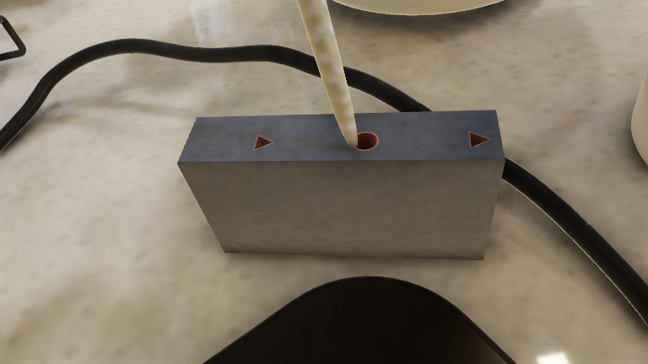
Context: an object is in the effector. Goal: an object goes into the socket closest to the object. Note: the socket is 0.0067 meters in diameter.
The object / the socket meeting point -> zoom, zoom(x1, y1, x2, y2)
zoom(290, 50, 420, 180)
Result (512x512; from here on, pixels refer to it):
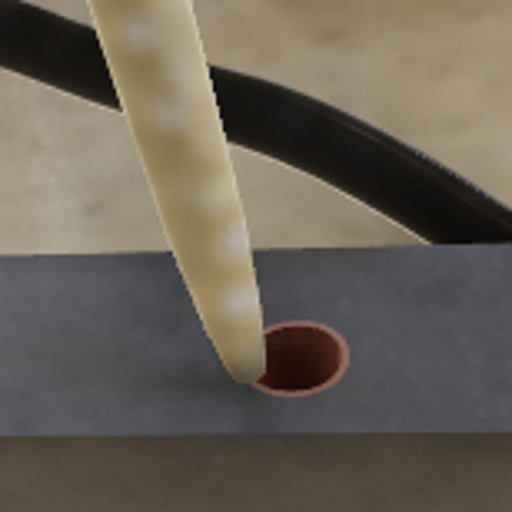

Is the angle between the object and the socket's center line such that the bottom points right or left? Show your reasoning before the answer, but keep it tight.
Bottom at (249, 374)
20 mm back along its center line: (191, 180)
If it were straight, that would be at (222, 149)
The difference has a component of 33.5 px left
At about 16.01 px/mm, that's 33.5 / 16.01 = 2.1 mm
Its tail end leans asin(2.1 / 20) = 6° that way, so its bottom points right
Answer: right

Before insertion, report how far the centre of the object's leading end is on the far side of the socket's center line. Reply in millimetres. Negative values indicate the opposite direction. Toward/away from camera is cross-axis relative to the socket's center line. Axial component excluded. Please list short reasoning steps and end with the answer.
Bottom at (249, 374), socket at (294, 358)
Gap along the axis ≈ 0.9 mm
Pushed straight in, it lands at (250, 383)
Its miss has a component of 20.2 px to the near side
Scale that way ≈ 9.74 px/mm
Offset = 20.2 / 9.74 = 2.1 mm
Answer: -2.1

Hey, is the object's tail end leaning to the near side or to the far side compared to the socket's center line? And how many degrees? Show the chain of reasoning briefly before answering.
If it were straight, the object would be seen about 46° from end-on
It's seen about 39° from end-on
Its tail end leans 46 - 39 = 7° to the near side, so its bottom points to the far side
Answer: 7 deg to the near side

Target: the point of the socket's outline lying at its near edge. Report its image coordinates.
(298, 391)

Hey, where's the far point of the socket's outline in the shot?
(290, 325)

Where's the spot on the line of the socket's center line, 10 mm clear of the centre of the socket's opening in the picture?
(284, 253)

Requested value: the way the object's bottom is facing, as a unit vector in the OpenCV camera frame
[0.23, 0.54, 0.81]

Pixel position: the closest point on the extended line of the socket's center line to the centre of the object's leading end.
(293, 349)
